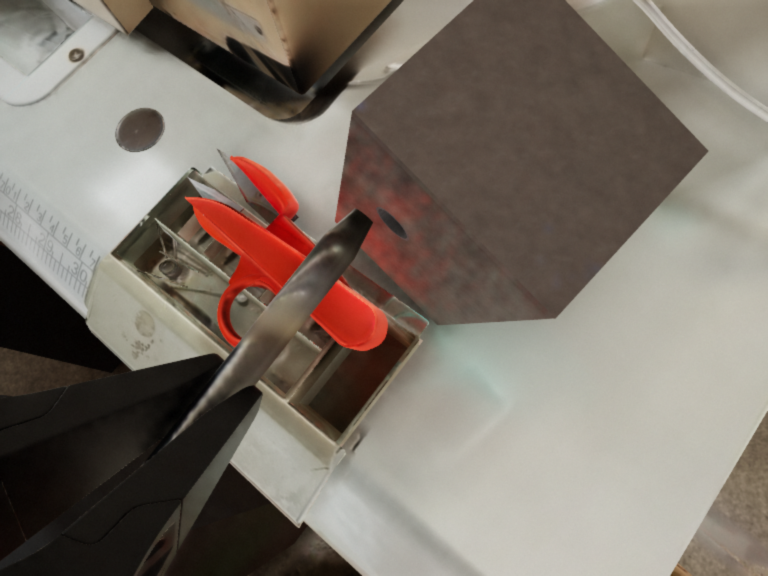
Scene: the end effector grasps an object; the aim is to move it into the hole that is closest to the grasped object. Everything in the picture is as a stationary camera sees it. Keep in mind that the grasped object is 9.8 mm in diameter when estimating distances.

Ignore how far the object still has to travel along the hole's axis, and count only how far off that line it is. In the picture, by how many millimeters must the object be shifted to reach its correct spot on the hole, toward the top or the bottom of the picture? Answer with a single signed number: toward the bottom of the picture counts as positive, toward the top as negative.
+6.9 mm

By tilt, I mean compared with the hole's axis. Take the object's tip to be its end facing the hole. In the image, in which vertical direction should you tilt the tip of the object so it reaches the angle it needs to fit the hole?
Down

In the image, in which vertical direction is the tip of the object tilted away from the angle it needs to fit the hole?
Up

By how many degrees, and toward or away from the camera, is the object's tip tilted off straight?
5 degrees, toward the camera.

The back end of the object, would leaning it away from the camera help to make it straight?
No

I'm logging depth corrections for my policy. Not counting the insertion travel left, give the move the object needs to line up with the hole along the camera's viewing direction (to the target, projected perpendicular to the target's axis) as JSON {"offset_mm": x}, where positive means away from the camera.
{"offset_mm": 7.2}

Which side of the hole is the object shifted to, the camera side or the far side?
The camera side, 7.2 mm.
